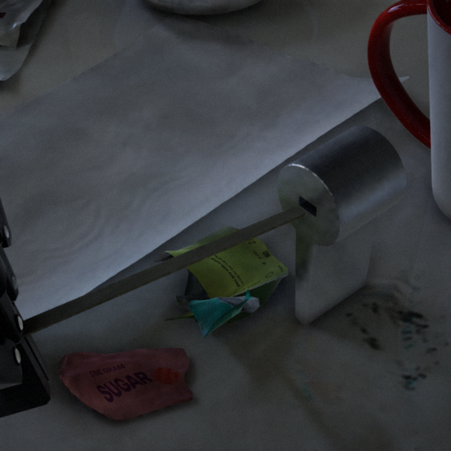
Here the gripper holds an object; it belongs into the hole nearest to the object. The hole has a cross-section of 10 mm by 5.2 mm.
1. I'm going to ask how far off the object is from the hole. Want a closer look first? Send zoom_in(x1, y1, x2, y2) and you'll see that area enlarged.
zoom_in(220, 180, 320, 280)
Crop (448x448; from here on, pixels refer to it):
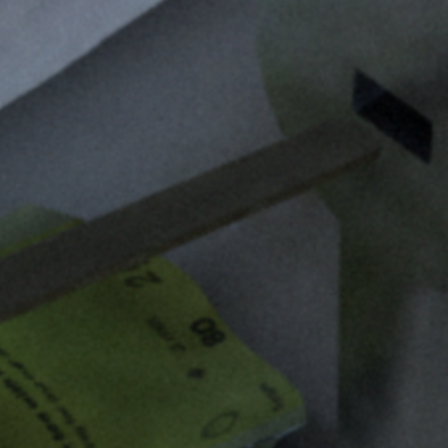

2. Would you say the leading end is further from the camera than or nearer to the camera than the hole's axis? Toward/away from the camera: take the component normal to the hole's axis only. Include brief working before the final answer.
Leading end at (364, 135), hole at (392, 116)
Gap along the axis ≈ 1.6 mm
Pushed straight in, it lands at (377, 127)
Its miss has a component of 18.3 px further from the camera
Scale that way ≈ 6.09 px/mm
Offset = 18.3 / 6.09 = 3.0 mm
Final answer: further

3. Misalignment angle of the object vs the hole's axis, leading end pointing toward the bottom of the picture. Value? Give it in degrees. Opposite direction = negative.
6

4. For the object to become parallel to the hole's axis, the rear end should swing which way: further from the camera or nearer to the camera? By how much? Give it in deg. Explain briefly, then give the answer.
Leading end at (364, 135)
30 mm back along its center line: (126, 236)
If it were straight, that would be at (115, 287)
The difference has a component of 29.9 px nearer to the camera
At about 5.69 px/mm, that's 29.9 / 5.69 = 5.3 mm
Its rear end leans asin(5.3 / 30) = 10° that way, so its leading end points further from the camera
Final answer: further, 10 degrees
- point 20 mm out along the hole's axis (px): (227, 217)
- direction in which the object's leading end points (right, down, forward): [0.72, -0.30, 0.62]
